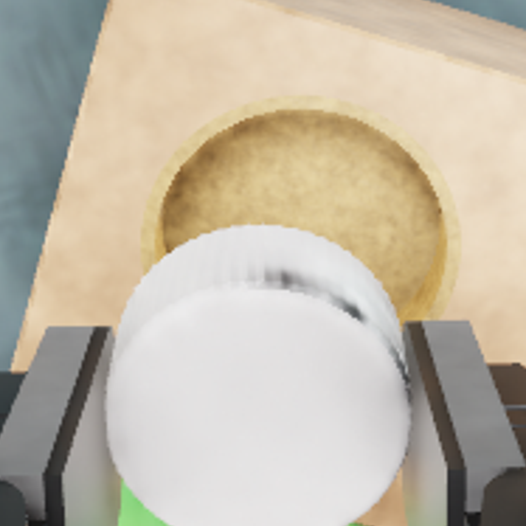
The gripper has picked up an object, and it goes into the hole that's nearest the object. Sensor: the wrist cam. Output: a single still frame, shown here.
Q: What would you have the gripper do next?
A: Swing the object's tail end 3° toward the camera, pivoting on its leading end. Move the object 4.5 mm right. Then slide it straight in.
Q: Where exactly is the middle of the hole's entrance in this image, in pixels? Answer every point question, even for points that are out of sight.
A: [300, 249]
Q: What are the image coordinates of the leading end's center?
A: [259, 350]
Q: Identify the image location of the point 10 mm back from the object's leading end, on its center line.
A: [259, 396]
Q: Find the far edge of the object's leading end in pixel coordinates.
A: [256, 471]
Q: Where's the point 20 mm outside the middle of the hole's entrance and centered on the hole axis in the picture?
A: [300, 313]
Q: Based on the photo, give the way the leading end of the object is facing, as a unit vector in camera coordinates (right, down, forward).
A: [-0.01, -0.39, 0.92]
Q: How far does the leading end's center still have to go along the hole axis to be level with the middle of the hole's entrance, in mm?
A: 26.7 mm
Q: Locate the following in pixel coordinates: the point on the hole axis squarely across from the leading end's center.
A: [300, 338]
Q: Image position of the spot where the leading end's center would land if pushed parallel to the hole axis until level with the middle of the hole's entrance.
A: [265, 260]
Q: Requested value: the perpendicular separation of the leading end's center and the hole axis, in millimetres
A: 4.8 mm
